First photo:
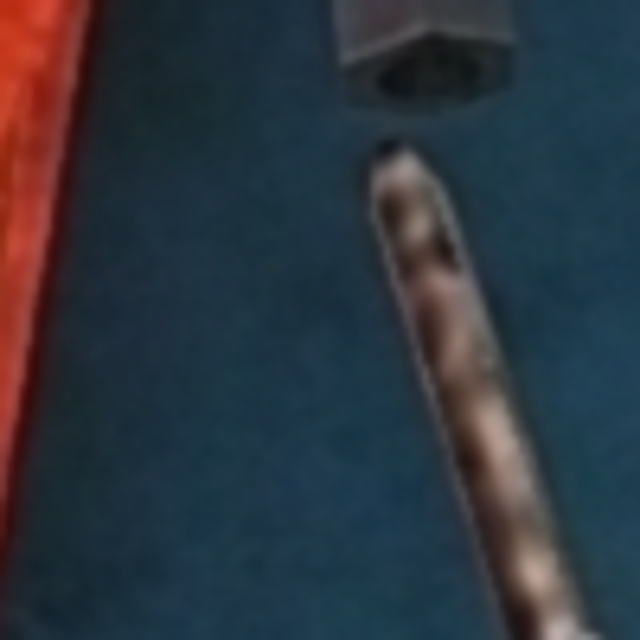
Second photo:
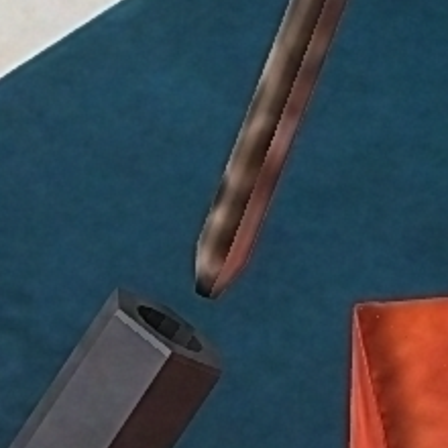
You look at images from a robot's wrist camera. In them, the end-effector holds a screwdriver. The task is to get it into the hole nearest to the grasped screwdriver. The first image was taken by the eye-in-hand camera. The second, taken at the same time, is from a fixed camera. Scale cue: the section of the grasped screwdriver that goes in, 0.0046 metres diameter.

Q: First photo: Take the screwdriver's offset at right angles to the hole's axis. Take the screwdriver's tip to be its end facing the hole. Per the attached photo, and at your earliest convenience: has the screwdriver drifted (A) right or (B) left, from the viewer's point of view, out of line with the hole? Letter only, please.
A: B
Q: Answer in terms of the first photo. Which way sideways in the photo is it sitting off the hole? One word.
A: left
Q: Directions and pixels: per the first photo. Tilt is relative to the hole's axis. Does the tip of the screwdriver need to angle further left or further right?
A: Further right
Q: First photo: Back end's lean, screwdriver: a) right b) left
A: a
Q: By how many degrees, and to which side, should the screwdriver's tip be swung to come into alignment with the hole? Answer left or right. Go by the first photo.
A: 9 degrees, right
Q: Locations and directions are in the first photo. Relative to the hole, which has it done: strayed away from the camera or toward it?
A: toward
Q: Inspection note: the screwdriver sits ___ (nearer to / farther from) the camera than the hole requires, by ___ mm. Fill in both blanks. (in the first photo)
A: Nearer to, 1.4 mm
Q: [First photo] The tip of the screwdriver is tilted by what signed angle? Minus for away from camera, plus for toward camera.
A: -9°
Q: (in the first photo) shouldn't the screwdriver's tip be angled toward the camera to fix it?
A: yes
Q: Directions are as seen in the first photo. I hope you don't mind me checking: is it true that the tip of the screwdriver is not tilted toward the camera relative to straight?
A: Yes
